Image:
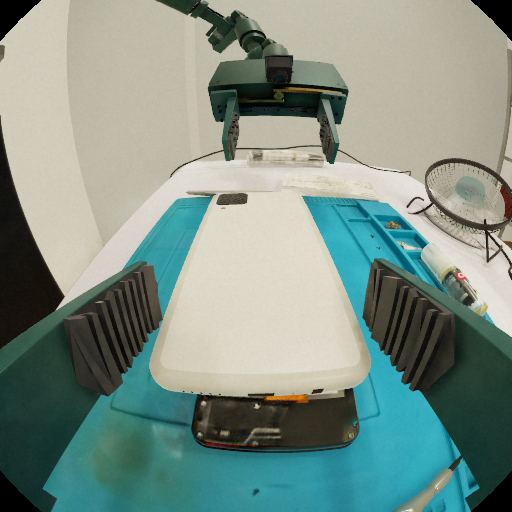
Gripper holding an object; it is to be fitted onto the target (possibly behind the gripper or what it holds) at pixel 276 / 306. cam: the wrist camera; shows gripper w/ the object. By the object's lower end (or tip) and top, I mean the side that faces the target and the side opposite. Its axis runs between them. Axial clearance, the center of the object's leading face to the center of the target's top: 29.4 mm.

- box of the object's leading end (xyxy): [148, 199, 372, 389]
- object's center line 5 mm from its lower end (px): [258, 244]
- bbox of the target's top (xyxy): [186, 237, 363, 441]
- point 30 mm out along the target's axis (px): [279, 267]
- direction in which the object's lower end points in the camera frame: [0.01, 0.82, 0.58]
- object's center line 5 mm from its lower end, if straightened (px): [258, 244]
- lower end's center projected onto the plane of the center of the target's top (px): [258, 288]
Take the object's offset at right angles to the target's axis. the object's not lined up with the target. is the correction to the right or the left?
to the right
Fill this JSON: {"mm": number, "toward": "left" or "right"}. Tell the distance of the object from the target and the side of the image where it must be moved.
{"mm": 11.6, "toward": "right"}
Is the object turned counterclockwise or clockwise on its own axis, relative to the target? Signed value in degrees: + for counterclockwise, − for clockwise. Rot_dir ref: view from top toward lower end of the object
3
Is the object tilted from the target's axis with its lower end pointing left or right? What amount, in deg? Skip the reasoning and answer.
0 degrees
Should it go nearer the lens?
Yes
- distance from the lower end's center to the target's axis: 19.4 mm
